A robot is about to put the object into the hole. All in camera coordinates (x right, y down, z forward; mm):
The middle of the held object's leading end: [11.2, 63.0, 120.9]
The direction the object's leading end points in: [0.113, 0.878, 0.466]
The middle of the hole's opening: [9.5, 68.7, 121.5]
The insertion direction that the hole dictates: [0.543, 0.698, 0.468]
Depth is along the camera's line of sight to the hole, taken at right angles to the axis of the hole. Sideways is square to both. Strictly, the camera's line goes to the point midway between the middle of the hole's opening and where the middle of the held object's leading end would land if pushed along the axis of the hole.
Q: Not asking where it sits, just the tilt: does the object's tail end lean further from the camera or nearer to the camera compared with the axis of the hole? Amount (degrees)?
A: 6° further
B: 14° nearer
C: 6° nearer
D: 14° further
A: B
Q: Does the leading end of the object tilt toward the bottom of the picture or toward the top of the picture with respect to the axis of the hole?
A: down
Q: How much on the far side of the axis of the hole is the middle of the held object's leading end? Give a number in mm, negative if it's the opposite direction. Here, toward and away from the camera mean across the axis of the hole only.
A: -0.8
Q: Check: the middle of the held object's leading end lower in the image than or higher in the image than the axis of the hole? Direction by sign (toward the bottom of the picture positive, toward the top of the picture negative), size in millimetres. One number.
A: -4.9
